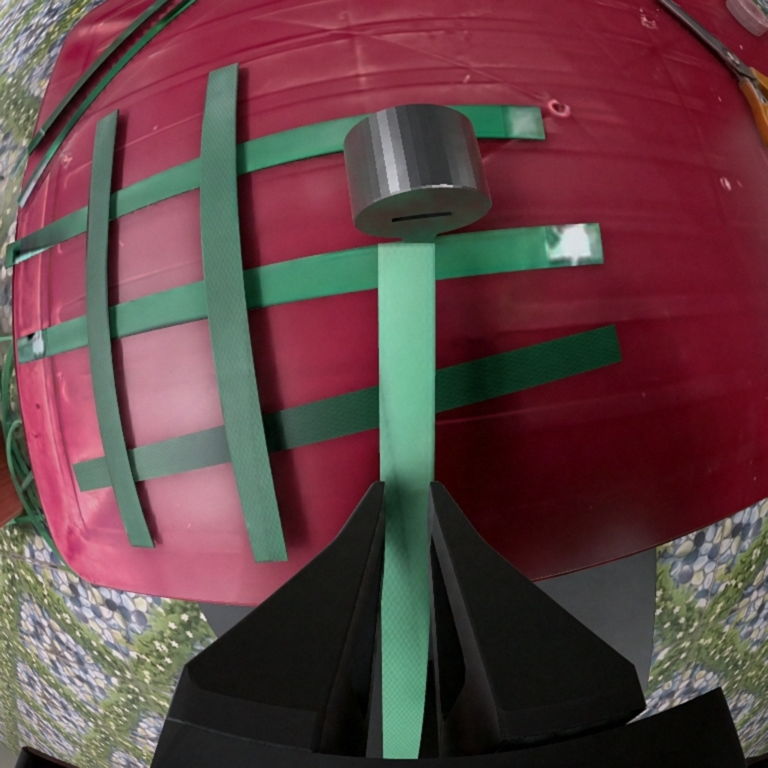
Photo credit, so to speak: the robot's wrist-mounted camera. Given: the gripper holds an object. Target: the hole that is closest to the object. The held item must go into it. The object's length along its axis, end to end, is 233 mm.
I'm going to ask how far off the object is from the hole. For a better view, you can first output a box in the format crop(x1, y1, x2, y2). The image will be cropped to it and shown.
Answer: crop(260, 120, 530, 390)
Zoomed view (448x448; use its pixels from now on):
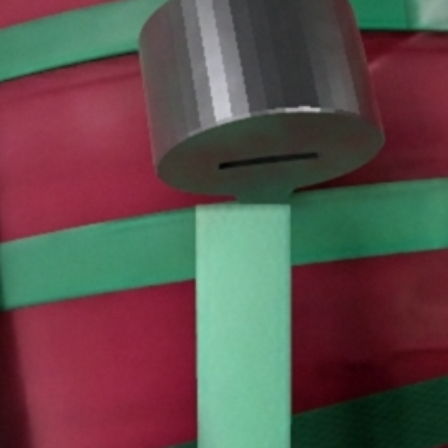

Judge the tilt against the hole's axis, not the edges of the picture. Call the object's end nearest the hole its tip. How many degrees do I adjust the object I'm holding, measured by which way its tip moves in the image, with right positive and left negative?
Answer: -7.4°

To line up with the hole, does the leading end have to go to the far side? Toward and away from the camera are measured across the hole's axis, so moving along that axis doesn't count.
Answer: yes

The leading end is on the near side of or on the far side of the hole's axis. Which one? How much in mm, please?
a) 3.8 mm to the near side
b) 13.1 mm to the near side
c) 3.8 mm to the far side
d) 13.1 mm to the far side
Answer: a

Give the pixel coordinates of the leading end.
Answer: (242, 205)

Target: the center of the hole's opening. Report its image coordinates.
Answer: (270, 159)

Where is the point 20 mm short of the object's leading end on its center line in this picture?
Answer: (244, 320)

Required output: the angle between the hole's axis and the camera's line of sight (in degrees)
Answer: 69.9°

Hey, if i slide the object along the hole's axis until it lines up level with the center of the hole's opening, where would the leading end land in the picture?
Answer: (235, 157)

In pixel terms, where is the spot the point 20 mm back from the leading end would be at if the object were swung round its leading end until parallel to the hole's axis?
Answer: (260, 319)

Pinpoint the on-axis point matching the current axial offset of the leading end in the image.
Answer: (278, 205)
